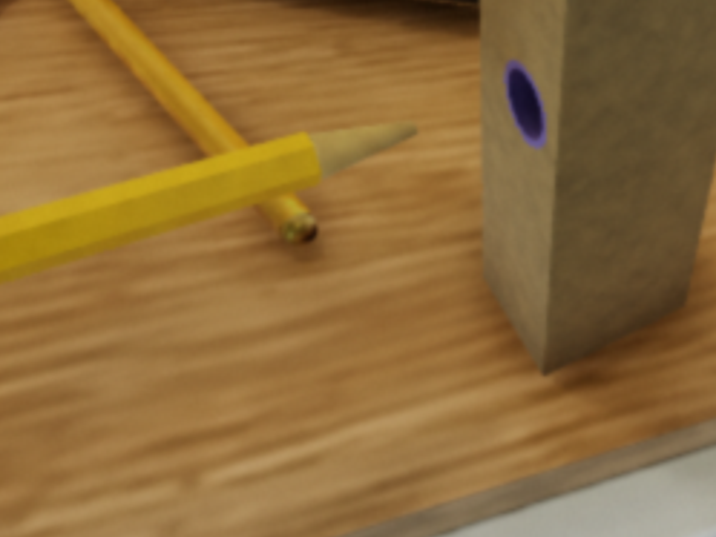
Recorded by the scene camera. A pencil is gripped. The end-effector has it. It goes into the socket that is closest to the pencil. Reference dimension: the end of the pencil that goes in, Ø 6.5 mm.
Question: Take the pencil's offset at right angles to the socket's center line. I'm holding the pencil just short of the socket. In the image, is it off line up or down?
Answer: up
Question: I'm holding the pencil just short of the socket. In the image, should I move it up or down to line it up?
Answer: down
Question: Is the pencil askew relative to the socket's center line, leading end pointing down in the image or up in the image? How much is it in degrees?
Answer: Down, 0.7°
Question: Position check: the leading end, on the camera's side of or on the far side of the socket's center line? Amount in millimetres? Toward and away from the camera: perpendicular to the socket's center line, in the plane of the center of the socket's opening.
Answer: Camera's side, 1.9 mm
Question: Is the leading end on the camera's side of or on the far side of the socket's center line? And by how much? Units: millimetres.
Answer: Camera's side, 1.9 mm
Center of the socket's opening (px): [524, 104]
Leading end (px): [415, 127]
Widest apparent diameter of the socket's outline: 76 px
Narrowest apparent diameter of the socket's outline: 27 px
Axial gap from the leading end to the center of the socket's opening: 18.0 mm
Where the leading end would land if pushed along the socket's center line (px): [525, 93]
